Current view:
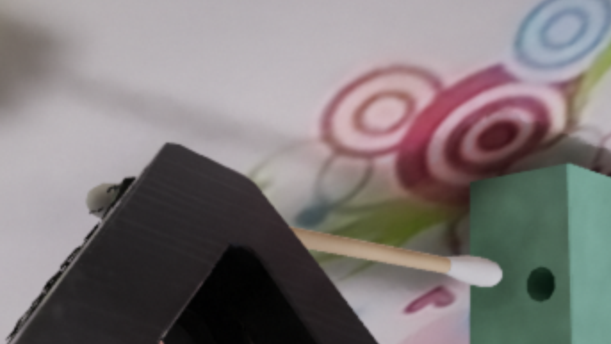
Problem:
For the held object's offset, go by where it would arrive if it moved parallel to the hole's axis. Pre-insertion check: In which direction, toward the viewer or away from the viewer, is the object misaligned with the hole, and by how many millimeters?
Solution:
Away from the viewer, 2.8 mm
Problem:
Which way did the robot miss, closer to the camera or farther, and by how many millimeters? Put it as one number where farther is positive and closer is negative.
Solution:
+2.8 mm
